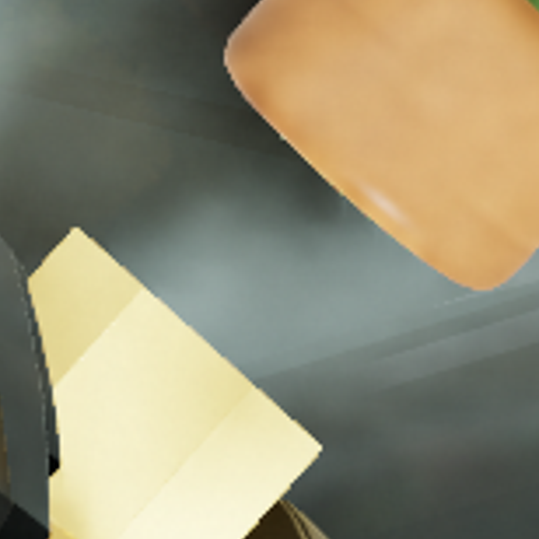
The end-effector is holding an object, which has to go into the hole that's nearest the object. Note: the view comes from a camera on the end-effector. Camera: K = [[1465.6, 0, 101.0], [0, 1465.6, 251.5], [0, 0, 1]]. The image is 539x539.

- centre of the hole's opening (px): [348, 176]
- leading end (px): [198, 335]
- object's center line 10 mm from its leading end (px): [125, 417]
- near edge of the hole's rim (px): [338, 188]
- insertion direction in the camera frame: [0.64, -0.73, -0.24]
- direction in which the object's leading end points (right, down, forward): [0.66, -0.75, 0.00]
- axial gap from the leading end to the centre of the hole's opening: 0.0179 m
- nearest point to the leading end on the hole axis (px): [230, 306]
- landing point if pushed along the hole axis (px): [332, 188]
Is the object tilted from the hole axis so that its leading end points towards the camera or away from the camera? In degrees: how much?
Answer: 13.6° away
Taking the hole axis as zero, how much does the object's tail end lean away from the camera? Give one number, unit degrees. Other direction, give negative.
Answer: -13.6
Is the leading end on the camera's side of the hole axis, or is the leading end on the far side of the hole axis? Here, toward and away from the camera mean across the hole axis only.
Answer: camera's side
